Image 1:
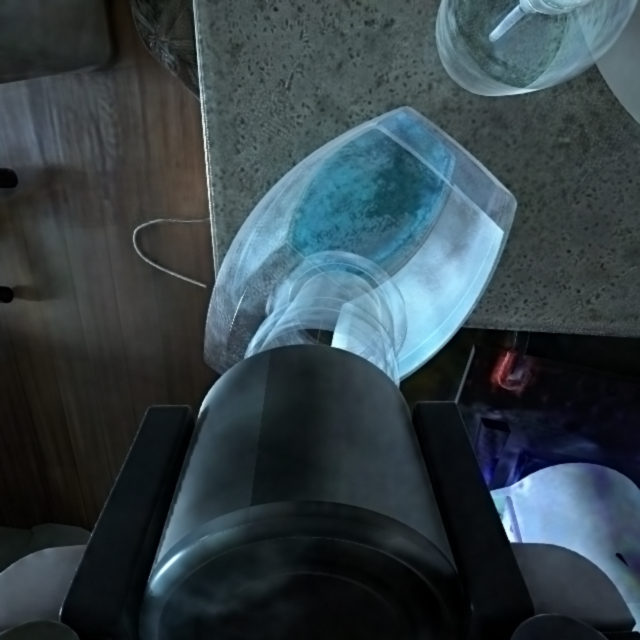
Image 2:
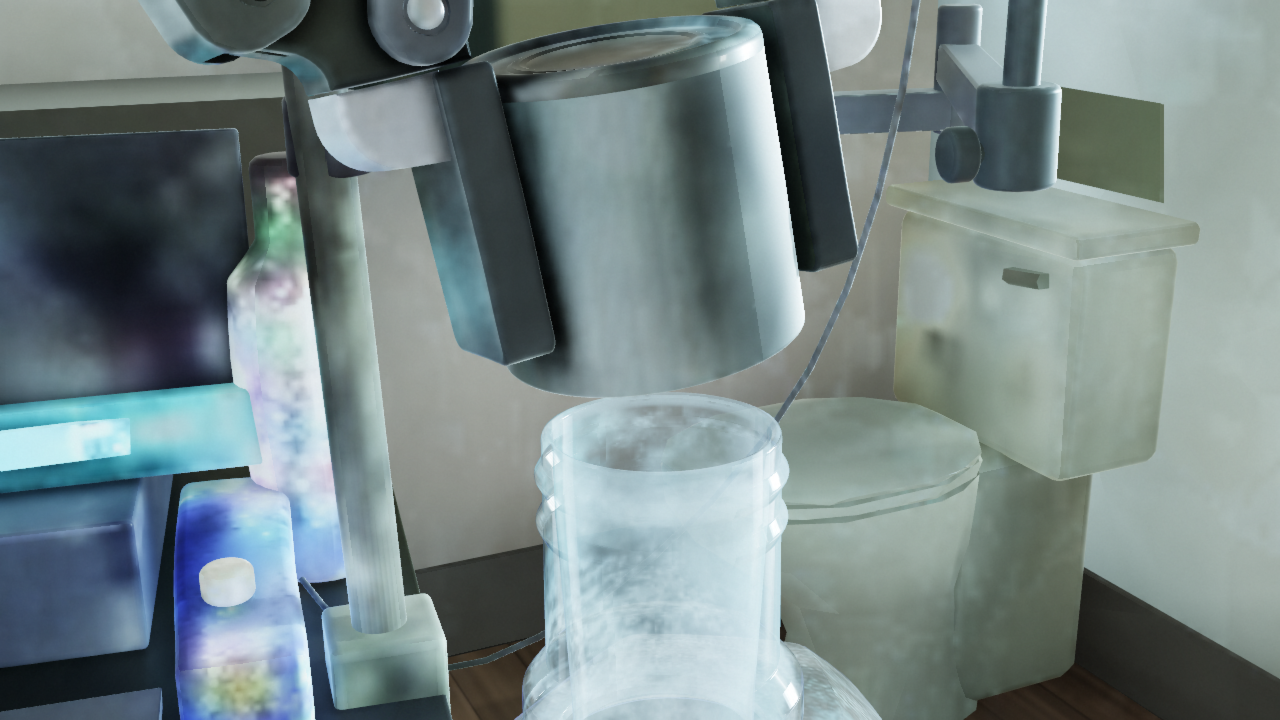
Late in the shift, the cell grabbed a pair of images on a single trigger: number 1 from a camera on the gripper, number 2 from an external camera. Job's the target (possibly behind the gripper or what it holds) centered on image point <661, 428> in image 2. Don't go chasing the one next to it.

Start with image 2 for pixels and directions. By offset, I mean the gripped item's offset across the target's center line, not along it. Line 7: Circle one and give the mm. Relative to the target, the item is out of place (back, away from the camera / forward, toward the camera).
Back, away from the camera, 2.5 mm
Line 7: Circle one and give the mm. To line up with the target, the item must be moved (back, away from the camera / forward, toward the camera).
Forward, toward the camera, 2.5 mm
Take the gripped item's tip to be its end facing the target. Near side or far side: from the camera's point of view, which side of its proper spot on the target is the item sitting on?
Far side
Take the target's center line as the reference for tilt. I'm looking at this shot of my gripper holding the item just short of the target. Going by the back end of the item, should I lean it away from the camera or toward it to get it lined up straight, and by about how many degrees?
Away from the camera, 4°
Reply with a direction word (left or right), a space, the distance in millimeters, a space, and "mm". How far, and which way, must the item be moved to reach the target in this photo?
right 0.9 mm
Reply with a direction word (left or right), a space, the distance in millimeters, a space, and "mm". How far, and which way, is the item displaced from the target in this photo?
left 0.9 mm
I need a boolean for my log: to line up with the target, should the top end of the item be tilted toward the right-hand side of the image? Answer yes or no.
yes
